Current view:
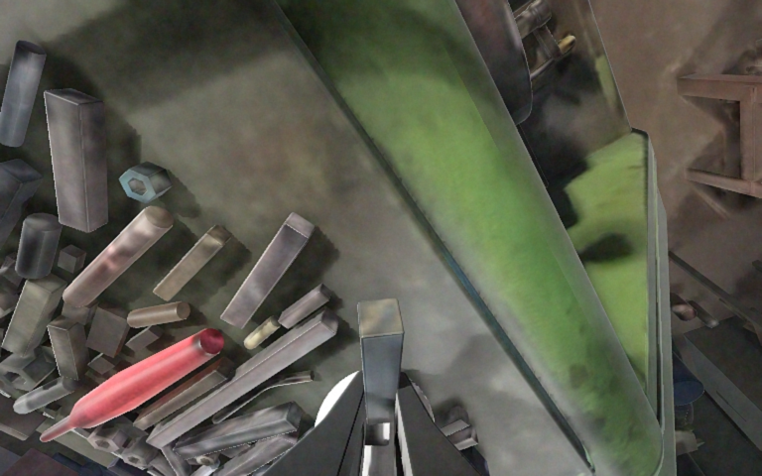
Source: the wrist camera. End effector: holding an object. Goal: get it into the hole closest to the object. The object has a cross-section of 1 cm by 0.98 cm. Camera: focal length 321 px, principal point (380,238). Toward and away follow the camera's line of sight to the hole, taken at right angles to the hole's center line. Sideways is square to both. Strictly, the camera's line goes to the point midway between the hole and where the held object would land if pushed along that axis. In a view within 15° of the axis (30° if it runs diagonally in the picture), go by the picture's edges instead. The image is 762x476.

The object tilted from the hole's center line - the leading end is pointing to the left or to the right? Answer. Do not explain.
Left
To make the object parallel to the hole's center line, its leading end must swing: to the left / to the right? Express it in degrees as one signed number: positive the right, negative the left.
6.0
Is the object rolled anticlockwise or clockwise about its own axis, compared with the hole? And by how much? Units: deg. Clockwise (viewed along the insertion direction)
8.9° anticlockwise
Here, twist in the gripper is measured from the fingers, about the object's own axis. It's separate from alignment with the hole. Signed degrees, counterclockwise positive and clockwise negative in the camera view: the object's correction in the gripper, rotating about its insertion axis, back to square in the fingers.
-9.2°
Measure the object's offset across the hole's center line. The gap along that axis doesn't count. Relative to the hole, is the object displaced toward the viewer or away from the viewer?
Away from the viewer
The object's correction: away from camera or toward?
Toward the camera.
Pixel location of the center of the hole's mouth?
(373,427)
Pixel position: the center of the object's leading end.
(379,408)
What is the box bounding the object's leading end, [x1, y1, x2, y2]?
[364, 392, 395, 426]
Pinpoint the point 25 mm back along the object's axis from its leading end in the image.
(379,379)
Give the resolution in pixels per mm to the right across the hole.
2.9
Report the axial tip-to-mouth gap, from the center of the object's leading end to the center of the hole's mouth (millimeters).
4
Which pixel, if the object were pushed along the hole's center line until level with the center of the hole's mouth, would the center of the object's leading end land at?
(381,412)
